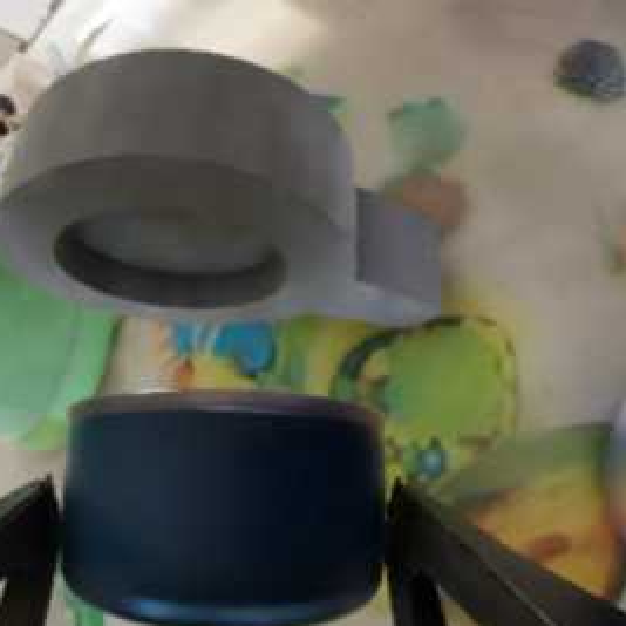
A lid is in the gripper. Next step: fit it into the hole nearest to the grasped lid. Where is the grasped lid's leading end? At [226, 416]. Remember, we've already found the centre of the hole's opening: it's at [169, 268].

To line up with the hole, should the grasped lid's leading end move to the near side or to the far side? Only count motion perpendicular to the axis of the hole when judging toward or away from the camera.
far side
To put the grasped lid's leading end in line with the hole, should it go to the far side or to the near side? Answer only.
far side
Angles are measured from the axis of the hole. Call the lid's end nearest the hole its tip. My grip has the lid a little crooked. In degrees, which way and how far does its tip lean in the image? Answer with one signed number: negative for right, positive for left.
3°
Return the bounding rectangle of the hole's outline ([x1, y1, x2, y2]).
[52, 206, 287, 308]
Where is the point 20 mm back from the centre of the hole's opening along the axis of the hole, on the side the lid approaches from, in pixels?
[161, 326]
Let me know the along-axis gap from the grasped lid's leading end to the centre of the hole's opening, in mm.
50.5
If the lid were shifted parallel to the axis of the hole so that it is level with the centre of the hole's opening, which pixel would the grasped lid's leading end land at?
[244, 219]
